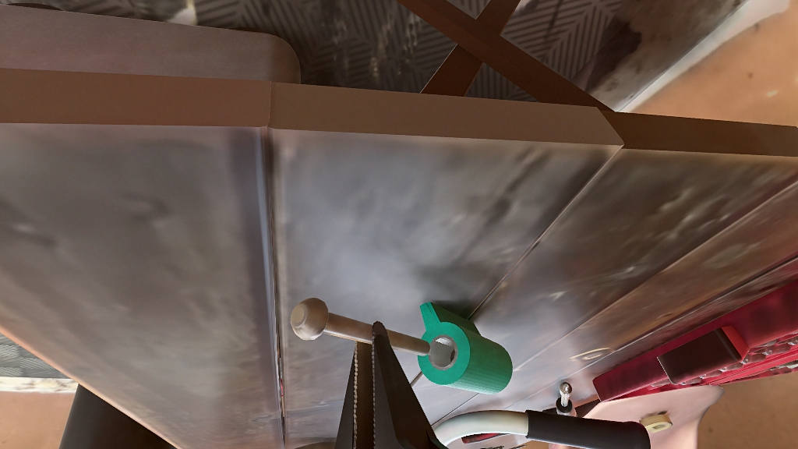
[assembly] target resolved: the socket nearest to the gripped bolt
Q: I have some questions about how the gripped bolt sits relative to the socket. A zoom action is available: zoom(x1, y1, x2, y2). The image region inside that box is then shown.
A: zoom(370, 300, 470, 400)
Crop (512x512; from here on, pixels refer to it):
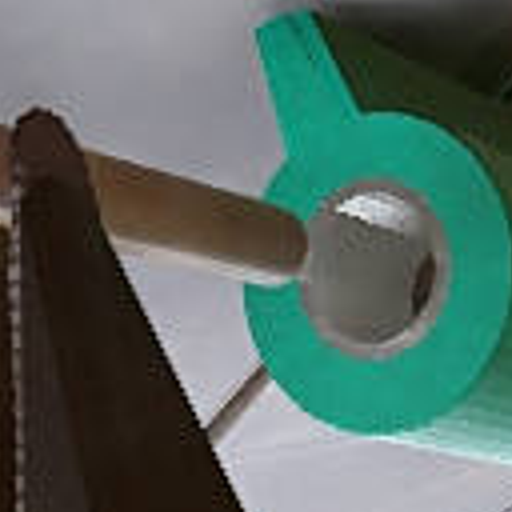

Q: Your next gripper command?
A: It's lined up and straight, so guide it straight in.

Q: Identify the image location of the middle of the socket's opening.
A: (371, 267)

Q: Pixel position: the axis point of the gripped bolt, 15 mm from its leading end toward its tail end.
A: (145, 212)

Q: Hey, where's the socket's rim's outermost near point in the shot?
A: (434, 287)

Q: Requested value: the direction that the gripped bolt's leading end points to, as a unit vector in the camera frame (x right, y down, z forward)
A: [0.56, 0.37, 0.74]

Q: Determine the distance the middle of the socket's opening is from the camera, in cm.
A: 14.2 cm

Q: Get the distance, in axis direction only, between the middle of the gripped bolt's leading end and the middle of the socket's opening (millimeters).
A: 12.0 mm

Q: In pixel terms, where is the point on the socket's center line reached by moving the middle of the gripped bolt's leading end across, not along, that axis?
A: (280, 237)

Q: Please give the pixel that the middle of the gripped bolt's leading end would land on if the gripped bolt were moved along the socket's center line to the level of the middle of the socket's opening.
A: (370, 276)

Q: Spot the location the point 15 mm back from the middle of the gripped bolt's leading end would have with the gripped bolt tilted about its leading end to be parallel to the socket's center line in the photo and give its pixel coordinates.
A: (144, 204)
